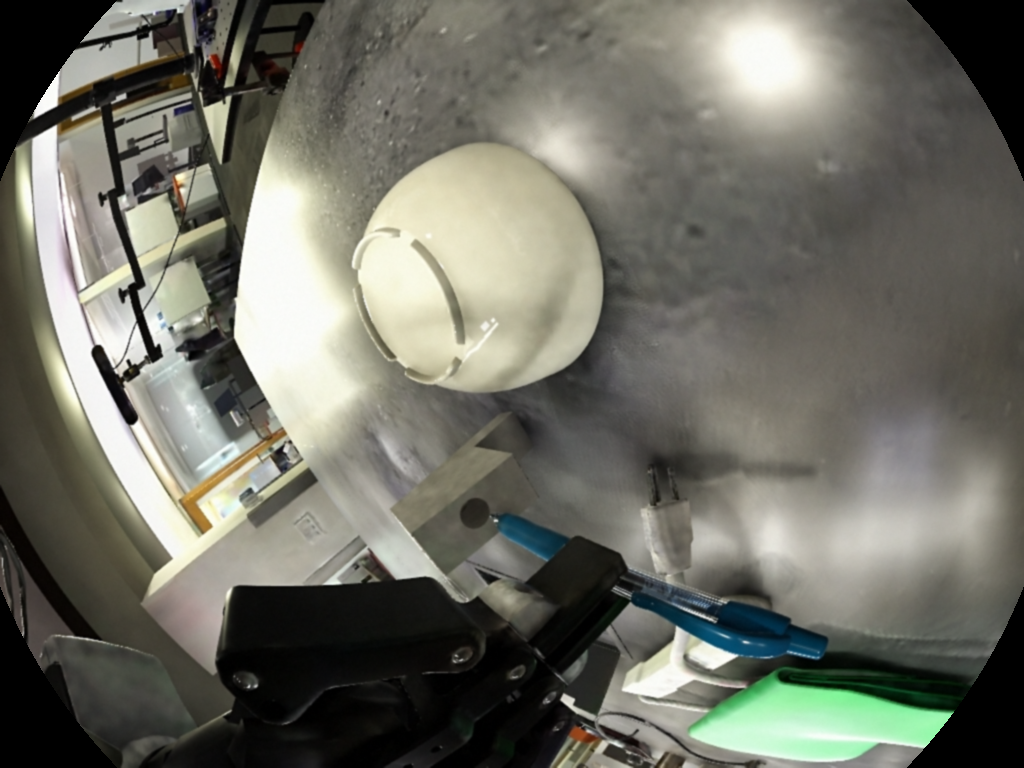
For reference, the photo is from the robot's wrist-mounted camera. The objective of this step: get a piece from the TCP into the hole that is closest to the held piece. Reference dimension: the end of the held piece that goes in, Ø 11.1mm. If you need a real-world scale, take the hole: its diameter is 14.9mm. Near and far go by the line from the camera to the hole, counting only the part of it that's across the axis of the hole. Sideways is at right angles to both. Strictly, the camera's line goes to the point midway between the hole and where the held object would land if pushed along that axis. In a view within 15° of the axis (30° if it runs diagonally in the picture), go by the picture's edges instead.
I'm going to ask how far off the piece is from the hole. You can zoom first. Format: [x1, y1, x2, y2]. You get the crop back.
[440, 470, 550, 580]
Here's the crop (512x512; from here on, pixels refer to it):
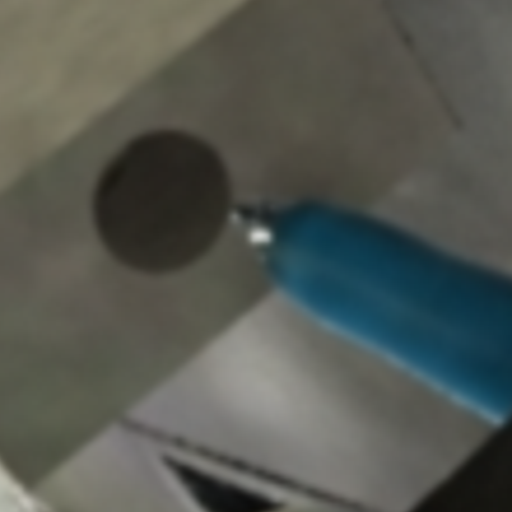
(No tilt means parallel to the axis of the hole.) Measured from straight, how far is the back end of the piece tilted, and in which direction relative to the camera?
5°, away from the camera
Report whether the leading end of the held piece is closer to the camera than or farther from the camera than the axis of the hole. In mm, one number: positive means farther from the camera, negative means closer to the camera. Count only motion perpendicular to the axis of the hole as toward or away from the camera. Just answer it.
5.5
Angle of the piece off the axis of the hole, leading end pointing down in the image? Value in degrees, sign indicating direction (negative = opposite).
-1
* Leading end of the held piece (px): (242, 212)
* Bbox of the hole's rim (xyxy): [93, 130, 231, 273]
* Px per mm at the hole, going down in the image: 9.9
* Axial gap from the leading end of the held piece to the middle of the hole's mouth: 5.2 mm
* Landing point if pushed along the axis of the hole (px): (219, 200)
